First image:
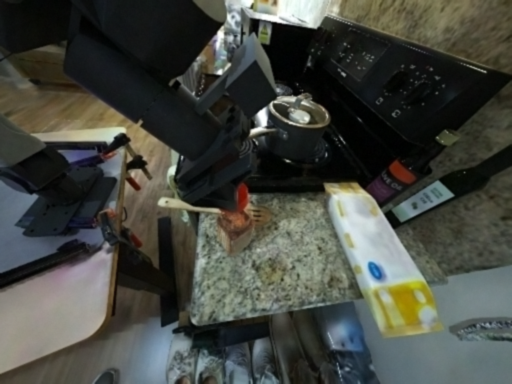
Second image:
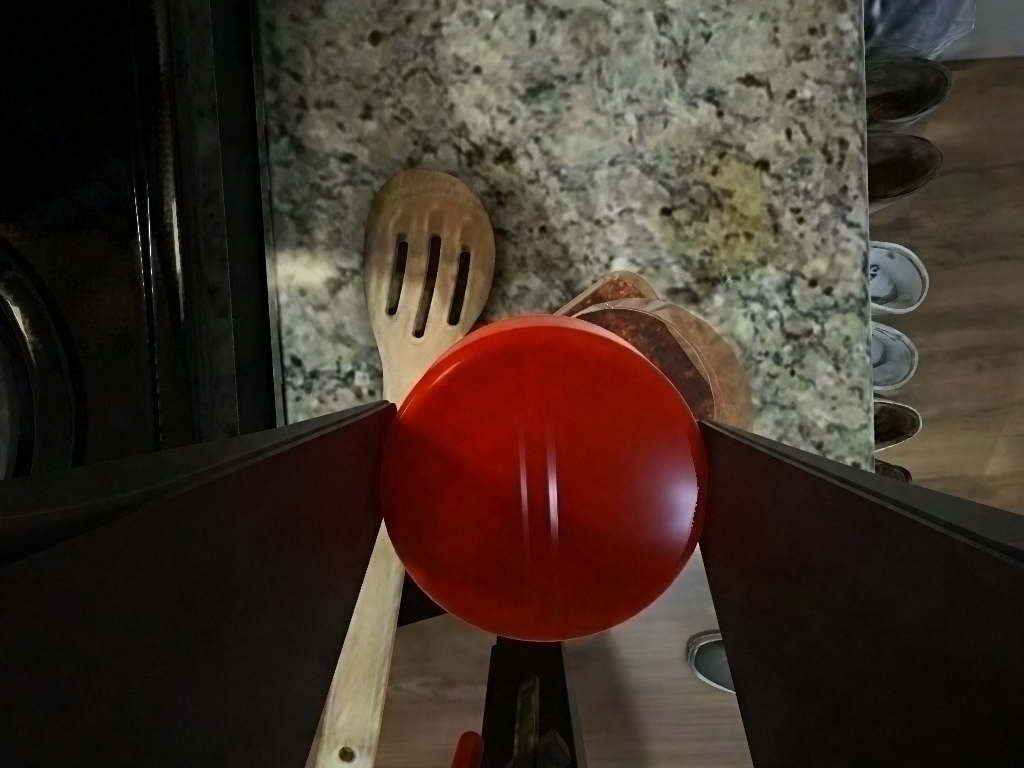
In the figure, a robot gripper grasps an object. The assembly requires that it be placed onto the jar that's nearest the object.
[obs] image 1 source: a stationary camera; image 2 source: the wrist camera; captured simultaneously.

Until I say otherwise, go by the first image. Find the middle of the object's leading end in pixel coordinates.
[232, 199]
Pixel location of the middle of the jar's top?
[236, 210]
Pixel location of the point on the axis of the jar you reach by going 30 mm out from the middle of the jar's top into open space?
[236, 200]
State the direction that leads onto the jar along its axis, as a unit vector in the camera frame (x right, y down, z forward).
[-0.13, 0.61, 0.79]
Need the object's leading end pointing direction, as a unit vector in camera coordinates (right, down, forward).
[0.02, 0.60, 0.80]
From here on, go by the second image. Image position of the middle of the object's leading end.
[540, 454]
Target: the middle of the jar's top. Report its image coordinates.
[633, 419]
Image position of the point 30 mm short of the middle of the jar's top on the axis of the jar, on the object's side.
[669, 438]
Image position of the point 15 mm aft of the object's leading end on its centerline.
[542, 480]
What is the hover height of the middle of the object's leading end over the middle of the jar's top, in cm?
0.5
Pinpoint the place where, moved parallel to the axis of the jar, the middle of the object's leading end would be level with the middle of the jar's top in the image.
[539, 451]
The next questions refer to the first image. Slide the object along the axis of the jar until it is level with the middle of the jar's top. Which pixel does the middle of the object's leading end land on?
[232, 201]
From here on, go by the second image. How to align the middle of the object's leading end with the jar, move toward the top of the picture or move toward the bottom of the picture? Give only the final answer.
up
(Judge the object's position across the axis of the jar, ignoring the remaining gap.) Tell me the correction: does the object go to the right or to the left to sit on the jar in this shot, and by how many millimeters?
To the right, 20 millimeters
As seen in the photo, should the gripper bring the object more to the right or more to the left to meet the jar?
It should bring it more to the right.
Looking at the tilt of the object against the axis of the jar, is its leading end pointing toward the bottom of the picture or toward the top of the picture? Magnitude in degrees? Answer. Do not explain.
8° up
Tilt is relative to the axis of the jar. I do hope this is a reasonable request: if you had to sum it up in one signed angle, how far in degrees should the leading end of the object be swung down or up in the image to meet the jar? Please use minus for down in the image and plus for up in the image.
-8°
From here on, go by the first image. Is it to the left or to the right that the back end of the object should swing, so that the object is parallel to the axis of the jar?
right
